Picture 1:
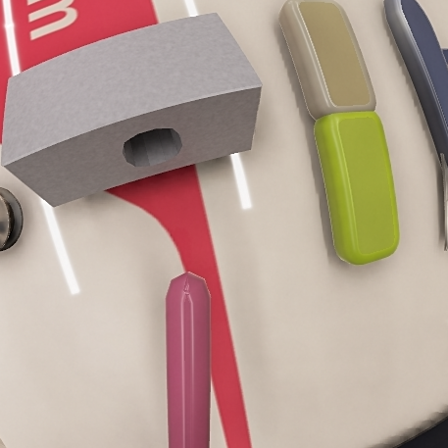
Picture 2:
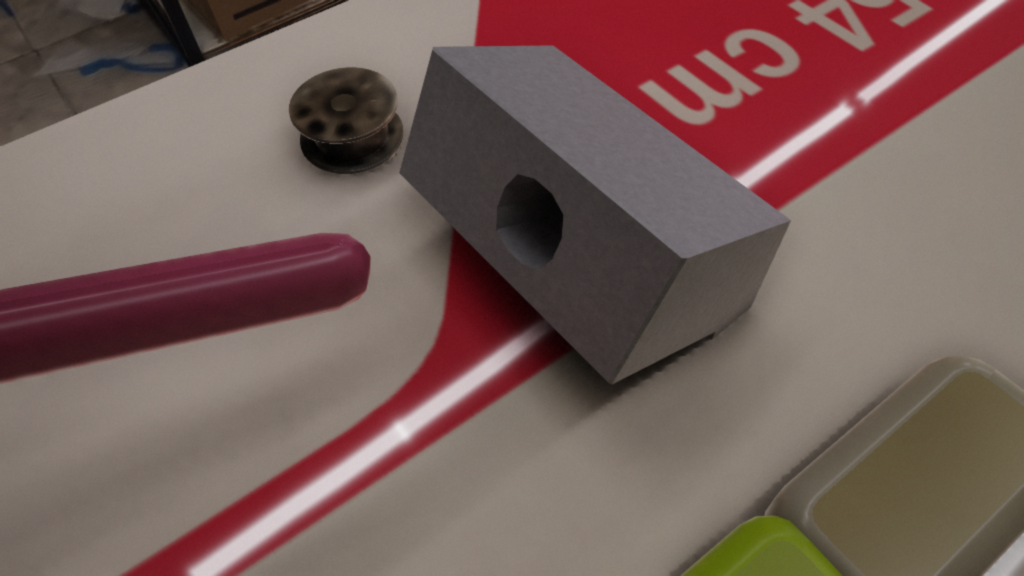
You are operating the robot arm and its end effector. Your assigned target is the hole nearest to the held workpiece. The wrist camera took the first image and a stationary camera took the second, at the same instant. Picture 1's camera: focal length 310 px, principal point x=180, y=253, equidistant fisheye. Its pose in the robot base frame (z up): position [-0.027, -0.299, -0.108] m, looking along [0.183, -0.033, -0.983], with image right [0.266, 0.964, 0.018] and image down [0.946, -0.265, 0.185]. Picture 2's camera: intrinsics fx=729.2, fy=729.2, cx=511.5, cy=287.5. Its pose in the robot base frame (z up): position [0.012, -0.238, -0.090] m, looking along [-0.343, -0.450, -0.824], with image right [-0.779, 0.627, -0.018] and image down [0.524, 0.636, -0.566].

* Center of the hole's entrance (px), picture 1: x=152, y=148
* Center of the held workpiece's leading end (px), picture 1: x=188, y=271
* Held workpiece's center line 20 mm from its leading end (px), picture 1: x=188, y=360
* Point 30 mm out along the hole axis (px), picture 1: x=182, y=258
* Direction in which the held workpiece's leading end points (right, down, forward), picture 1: [-0.01, -1.00, 0.04]
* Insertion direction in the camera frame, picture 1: [-0.25, -0.93, 0.26]
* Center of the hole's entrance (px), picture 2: x=528, y=222
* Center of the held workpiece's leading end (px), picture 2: x=370, y=263
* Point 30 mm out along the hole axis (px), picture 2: x=386, y=256
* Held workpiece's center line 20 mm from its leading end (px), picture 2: x=223, y=292
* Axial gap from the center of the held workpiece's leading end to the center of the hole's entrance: 33.2 mm
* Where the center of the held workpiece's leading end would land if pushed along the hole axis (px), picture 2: x=529, y=224
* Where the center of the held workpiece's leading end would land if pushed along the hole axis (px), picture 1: x=154, y=148
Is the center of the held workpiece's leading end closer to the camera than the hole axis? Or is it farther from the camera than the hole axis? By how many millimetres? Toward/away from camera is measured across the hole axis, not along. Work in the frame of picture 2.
0.3 mm closer
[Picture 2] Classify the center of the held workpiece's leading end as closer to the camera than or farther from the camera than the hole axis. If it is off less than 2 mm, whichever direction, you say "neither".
neither
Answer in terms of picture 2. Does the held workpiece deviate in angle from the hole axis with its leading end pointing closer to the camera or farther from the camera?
Closer
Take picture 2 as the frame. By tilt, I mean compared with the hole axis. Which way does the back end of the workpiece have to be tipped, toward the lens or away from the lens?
Toward the lens
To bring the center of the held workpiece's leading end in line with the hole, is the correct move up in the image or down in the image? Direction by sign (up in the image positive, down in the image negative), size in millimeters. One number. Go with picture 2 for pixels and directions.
0.4
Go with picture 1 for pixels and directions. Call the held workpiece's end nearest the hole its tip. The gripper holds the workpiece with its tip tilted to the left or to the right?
The tip is tilted to the right.
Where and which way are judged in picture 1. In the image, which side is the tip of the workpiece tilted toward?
Right
